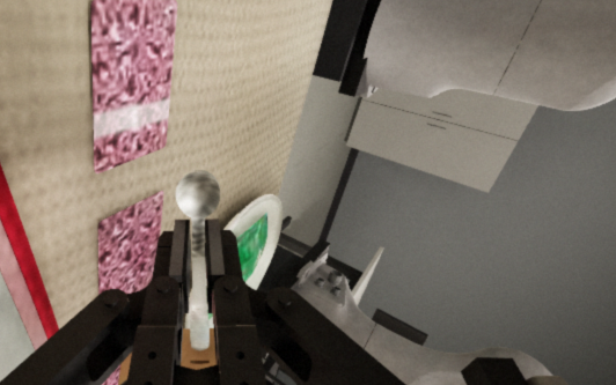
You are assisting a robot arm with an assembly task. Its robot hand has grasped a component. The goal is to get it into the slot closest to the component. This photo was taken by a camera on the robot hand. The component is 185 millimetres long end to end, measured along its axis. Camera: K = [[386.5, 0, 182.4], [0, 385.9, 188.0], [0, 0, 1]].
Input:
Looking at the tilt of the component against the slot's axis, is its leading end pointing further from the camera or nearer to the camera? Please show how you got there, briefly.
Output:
If it were straight, the component would be seen about 26° from end-on
It's seen about 20° from end-on
Its tail end leans 26 - 20 = 6° nearer to the camera, so its leading end points further from the camera
=> Further
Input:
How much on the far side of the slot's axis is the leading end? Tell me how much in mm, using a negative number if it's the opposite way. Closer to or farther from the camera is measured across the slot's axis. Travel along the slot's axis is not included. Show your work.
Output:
Leading end at [200, 349], slot at [199, 362]
Gap along the axis ≈ 11.5 mm
Pushed straight in, it lands at [200, 357]
Its miss has a component of 5.0 px further from the camera
Scale that way ≈ 1.34 px/mm
Offset = 5.0 / 1.34 = 3.7 mm
=> 3.7
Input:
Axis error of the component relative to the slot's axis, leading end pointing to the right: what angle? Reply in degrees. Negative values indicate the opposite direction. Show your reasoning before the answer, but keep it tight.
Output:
Leading end at [200, 349]
50 mm back along its center line: [199, 320]
If it were straight, that would be at [197, 312]
The difference has a component of 1.4 px to the right
At about 1.58 px/mm, that's 1.4 / 1.58 = 0.9 mm
Its tail end leans asin(0.9 / 50) = 1° that way, so its leading end points to the left
=> -1
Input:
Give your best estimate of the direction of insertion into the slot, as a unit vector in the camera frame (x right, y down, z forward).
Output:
[0.06, 0.75, 0.65]
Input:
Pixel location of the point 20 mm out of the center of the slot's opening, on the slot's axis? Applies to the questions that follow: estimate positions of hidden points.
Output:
[198, 349]
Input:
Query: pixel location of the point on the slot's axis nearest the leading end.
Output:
[199, 354]
